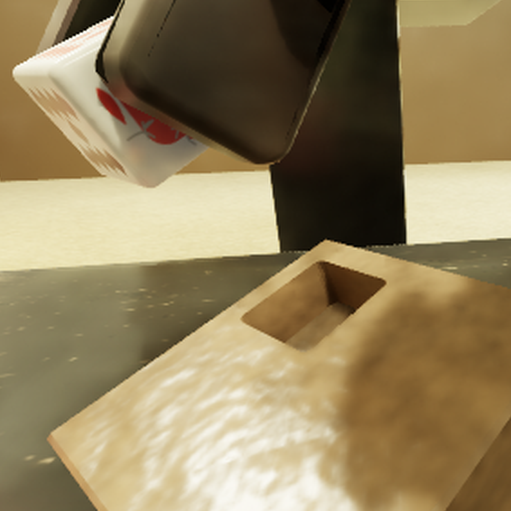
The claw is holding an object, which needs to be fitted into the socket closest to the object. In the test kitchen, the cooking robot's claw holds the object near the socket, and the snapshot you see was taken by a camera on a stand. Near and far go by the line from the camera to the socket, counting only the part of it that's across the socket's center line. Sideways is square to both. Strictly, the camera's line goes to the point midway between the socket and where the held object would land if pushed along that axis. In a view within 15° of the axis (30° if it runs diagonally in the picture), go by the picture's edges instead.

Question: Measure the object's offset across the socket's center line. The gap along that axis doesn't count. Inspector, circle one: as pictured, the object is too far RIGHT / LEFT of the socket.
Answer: Left

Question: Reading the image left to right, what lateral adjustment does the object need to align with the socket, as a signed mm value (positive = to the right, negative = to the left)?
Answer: +8.4 mm

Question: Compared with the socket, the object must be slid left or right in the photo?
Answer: Right

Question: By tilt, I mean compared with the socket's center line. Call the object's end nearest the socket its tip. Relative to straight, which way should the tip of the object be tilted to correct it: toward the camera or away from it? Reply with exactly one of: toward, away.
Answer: toward

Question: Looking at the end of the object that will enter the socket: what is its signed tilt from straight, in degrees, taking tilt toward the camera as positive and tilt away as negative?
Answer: -5°

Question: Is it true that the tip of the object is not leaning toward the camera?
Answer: Yes

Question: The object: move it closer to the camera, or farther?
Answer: Closer

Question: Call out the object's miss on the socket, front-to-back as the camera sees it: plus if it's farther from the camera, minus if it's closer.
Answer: +7.8 mm

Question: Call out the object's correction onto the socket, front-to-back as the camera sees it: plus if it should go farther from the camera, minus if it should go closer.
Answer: -7.8 mm

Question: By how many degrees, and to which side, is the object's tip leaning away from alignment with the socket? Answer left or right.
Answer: 9 degrees, right

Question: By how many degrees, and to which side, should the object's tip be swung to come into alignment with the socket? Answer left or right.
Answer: 9 degrees, left
